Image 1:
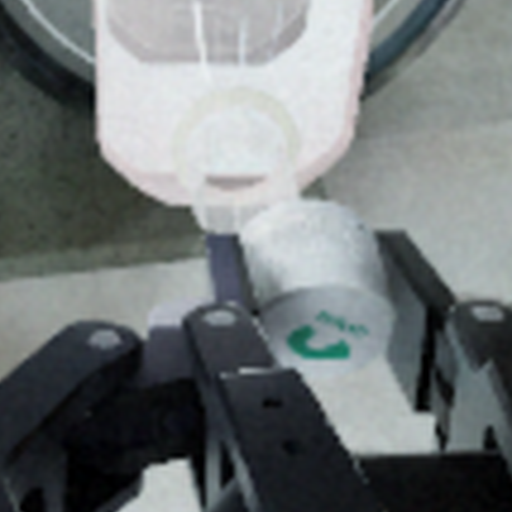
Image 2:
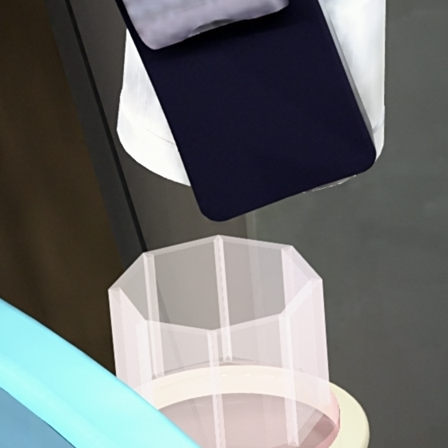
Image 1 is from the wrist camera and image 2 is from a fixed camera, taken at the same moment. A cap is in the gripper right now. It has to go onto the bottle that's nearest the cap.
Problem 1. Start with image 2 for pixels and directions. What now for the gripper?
Swing the cap's back end 6° to the left, pivoting on its leading end. Shift the cap 5.6 mm to the left and 11.3 mm nearer to the camera. Then slide it straight on.
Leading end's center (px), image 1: [300, 252]
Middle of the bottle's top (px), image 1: [244, 197]
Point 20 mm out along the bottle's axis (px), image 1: [252, 252]
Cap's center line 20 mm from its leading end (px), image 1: [314, 323]
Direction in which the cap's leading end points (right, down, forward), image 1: [0.00, -0.67, 0.74]
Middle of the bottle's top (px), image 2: [215, 283]
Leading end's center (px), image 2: [250, 140]
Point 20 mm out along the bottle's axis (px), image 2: [202, 133]
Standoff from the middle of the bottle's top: 13.1 mm
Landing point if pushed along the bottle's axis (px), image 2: [258, 236]
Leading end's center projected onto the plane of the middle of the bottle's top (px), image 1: [292, 216]
